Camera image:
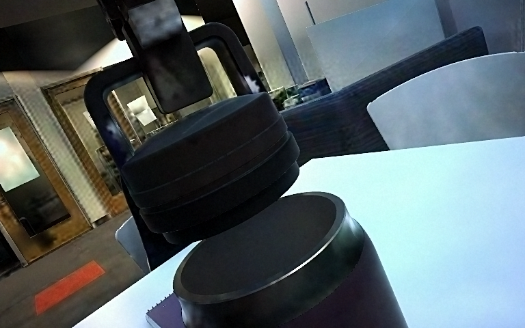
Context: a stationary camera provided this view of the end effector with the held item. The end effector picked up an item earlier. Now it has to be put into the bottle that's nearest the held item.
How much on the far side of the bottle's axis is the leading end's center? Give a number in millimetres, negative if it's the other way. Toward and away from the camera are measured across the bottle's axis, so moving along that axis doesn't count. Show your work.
Leading end at (232, 199), bottle at (257, 237)
Gap along the axis ≈ 13.3 mm
Pushed straight in, it lands at (244, 223)
Its miss has a component of 18.7 px farther from the camera
Scale that way ≈ 0.8 px/mm
Offset = 18.7 / 0.8 = 23.4 mm
Final answer: 23.4
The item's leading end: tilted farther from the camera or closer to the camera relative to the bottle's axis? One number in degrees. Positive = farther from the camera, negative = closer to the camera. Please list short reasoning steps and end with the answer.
If it were straight, the item would be seen about 75° from end-on
It's seen about 74° from end-on
Its top leans 75 - 74 = 1° closer to the camera, so its leading end points farther from the camera
Final answer: 1
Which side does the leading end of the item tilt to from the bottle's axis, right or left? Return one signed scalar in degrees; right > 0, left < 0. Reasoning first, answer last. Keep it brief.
Leading end at (232, 199)
30 mm back along its center line: (202, 143)
If it were straight, that would be at (203, 142)
The difference has a component of 1.8 px left
At about 2.22 px/mm, that's 1.8 / 2.22 = 0.8 mm
Its top leans asin(0.8 / 30) = 2° that way, so its leading end points right
Final answer: 2
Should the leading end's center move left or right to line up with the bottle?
right
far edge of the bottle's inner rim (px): (245, 214)
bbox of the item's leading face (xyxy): [165, 163, 299, 244]
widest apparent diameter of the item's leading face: 151 px
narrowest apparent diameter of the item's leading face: 42 px
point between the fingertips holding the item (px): (184, 106)
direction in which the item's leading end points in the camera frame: [0.44, 0.87, 0.23]
